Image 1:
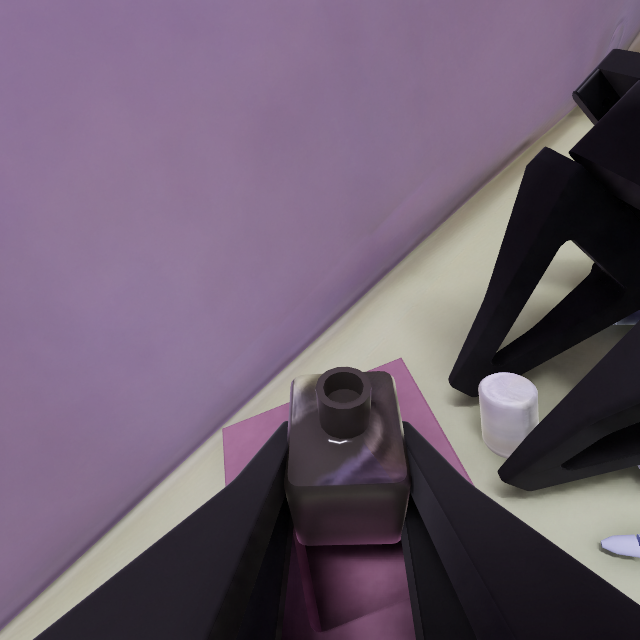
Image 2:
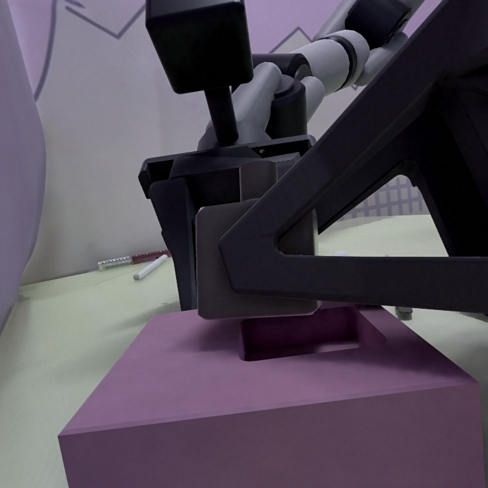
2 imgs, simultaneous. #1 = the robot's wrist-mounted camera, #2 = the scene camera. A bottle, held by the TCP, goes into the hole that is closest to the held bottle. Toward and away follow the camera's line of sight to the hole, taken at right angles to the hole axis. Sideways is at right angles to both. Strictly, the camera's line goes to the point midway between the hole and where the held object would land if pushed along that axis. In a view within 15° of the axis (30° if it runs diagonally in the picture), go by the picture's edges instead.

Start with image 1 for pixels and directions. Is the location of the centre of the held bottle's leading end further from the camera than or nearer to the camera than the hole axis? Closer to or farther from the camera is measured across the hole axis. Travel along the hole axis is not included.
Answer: further
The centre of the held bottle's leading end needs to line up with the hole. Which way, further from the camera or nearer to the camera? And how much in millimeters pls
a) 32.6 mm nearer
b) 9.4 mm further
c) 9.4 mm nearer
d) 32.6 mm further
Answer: c
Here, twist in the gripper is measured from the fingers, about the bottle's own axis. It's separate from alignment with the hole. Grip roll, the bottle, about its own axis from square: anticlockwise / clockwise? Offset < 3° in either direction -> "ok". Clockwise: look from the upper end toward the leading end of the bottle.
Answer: ok
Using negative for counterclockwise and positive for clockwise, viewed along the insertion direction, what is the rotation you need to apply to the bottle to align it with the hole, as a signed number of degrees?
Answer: -13°
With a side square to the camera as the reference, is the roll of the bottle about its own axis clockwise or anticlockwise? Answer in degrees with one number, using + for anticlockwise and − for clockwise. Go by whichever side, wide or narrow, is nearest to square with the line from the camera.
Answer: +4
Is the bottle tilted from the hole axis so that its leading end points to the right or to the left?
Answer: left
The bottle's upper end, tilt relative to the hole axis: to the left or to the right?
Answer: right
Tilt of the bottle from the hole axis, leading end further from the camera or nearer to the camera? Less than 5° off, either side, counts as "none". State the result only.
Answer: further
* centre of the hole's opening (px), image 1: (351, 534)
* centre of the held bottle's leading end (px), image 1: (346, 485)
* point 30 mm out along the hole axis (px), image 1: (317, 477)
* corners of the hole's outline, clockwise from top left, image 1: (286, 492), (383, 454), (437, 587), (311, 636)
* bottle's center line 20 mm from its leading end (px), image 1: (347, 444)
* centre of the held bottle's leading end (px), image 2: (264, 314)
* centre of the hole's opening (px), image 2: (304, 329)
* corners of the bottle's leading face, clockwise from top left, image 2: (194, 321), (225, 314), (323, 308), (317, 314)
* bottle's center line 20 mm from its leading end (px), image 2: (259, 245)
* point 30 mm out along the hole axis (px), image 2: (291, 223)
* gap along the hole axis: 4.9 mm
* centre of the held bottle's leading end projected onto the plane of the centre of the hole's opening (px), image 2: (266, 330)
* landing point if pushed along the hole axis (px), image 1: (351, 494)
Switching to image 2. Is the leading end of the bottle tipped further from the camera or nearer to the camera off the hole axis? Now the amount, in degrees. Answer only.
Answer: 15° nearer
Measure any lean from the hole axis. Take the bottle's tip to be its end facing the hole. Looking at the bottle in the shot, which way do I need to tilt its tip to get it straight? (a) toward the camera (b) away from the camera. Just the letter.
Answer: b
